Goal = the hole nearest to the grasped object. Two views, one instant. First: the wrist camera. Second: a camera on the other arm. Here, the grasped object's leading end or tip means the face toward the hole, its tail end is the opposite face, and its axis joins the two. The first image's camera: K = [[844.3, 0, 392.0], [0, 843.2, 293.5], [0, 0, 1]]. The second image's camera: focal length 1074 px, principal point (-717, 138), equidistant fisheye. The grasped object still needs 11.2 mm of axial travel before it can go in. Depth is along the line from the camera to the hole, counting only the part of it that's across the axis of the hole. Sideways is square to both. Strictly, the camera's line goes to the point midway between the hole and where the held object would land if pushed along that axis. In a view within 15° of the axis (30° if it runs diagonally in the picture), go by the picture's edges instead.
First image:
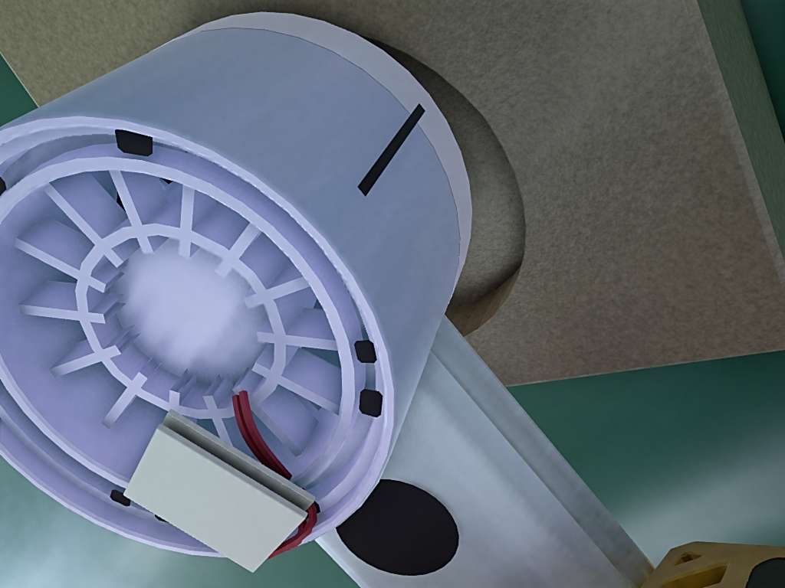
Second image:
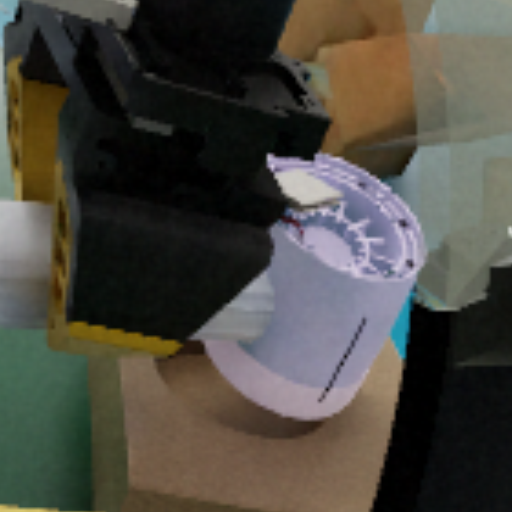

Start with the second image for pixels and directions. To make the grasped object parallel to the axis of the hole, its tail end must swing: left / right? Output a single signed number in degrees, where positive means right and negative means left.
-7
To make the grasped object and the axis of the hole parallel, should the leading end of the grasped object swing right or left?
right
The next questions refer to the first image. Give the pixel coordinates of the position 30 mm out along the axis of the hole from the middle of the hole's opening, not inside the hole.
(271, 301)
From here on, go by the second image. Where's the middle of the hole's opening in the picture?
(244, 375)
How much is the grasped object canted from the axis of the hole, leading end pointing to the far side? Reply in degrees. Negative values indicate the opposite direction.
+9
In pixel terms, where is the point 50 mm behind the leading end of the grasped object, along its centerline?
(337, 222)
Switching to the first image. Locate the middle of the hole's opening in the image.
(347, 208)
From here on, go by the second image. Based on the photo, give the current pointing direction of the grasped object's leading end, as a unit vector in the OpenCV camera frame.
[0.15, 0.84, 0.53]
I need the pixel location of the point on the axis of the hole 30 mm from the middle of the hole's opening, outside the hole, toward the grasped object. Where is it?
(271, 293)
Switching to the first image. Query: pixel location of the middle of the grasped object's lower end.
(294, 196)
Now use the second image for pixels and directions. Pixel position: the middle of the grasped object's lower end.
(278, 349)
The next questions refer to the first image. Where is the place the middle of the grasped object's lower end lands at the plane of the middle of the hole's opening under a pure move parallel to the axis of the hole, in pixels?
(322, 166)
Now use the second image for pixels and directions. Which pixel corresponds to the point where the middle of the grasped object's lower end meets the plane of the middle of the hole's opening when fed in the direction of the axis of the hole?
(267, 379)
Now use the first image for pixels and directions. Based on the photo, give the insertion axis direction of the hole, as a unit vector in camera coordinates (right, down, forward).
[0.38, -0.58, 0.72]
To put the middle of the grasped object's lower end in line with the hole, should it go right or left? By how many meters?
right, 0.0086 m
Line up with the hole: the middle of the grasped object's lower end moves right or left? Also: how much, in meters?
right, 0.0086 m
